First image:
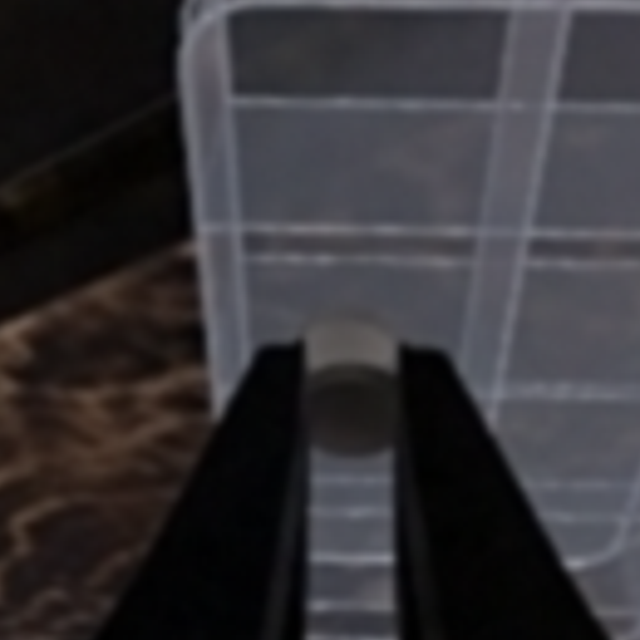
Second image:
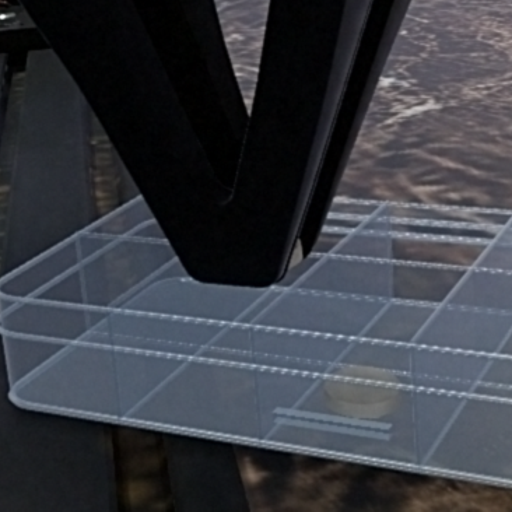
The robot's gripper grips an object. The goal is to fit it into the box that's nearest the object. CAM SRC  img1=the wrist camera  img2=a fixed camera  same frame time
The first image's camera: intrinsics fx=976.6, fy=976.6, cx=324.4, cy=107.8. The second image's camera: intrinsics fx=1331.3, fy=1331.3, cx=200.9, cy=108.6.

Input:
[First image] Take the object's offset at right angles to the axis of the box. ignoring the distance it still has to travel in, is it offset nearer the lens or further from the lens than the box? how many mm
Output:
further from the lens, 8.4 mm

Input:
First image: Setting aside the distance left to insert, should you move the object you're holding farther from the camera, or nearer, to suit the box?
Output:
Nearer

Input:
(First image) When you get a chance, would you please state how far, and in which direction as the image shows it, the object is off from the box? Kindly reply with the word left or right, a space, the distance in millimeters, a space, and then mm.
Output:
left 0.7 mm

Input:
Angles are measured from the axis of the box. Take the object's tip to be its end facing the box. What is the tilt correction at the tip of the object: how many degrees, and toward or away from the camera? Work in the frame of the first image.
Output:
4° toward the camera

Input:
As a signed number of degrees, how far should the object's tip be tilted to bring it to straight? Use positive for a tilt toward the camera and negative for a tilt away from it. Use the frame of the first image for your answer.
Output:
+4°
